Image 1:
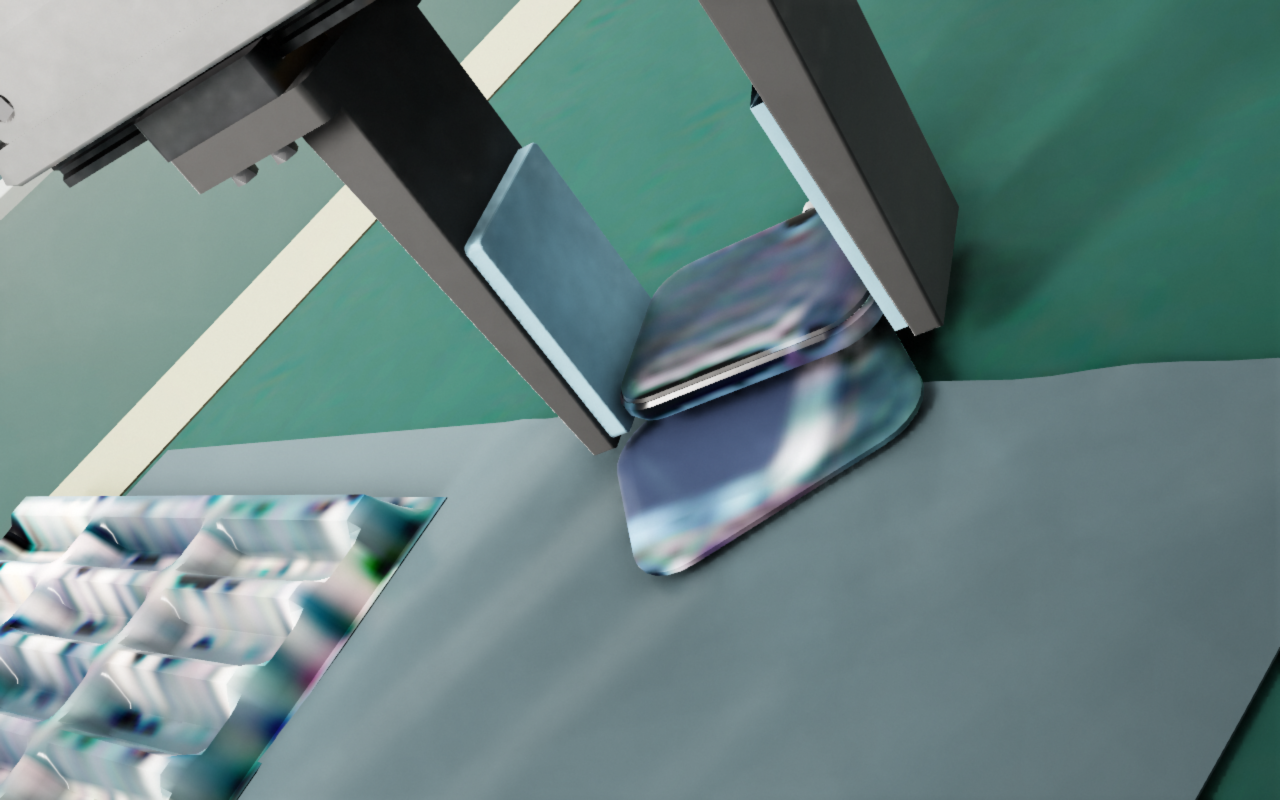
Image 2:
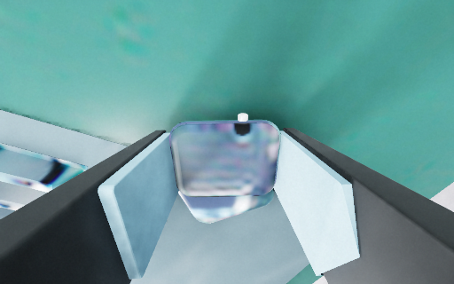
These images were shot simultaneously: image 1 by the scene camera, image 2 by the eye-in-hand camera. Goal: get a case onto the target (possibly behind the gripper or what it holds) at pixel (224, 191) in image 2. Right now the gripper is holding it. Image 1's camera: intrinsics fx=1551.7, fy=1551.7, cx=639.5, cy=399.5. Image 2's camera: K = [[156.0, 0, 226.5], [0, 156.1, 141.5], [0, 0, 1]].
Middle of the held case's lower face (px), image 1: (772, 312)
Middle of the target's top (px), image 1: (754, 422)
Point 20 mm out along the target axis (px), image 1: (677, 324)
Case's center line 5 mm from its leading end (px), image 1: (754, 288)
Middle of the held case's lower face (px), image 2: (225, 155)
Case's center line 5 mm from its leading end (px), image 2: (225, 160)
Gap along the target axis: 2.1 mm
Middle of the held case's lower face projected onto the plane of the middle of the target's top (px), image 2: (225, 153)
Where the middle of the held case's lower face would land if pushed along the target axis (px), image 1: (779, 322)

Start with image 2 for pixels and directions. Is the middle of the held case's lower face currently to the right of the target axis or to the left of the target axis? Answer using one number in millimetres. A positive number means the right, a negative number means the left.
+0.5

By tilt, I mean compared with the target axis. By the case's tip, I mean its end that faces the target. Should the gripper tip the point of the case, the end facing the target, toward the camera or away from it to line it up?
Toward the camera

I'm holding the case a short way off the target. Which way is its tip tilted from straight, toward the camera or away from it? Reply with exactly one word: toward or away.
away

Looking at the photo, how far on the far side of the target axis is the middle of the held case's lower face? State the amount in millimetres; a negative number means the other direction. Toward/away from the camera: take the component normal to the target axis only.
-22.2

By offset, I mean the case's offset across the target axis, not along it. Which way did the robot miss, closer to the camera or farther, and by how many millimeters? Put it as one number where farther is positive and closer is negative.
-22.2 mm
